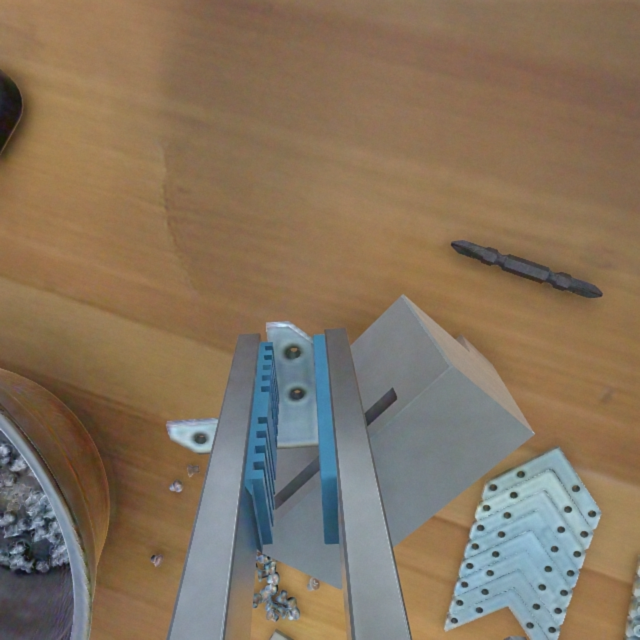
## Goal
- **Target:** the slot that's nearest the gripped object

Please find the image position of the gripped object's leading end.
(323, 444)
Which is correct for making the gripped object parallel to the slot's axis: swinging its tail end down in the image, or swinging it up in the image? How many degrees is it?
up, 1°
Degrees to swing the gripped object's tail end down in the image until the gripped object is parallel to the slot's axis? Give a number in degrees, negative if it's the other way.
-1
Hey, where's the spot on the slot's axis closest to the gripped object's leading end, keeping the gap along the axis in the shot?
(330, 449)
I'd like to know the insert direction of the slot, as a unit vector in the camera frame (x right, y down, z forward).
[0.73, 0.56, 0.40]
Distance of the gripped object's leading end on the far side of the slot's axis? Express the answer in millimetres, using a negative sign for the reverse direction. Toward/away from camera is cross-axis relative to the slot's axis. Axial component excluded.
5.1
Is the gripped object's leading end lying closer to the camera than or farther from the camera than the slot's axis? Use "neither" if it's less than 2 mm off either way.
farther
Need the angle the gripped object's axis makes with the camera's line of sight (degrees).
58°
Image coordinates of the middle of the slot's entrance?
(332, 450)
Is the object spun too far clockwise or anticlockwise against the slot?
clockwise
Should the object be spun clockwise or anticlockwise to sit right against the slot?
anticlockwise
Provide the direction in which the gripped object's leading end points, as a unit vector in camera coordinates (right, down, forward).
[0.73, 0.55, 0.40]
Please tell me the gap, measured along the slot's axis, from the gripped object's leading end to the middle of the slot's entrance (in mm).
0.6 mm
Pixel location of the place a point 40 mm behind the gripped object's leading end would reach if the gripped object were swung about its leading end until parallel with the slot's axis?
(217, 378)
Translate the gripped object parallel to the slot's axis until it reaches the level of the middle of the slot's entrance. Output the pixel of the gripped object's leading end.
(324, 445)
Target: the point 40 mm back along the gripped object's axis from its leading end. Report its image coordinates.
(216, 379)
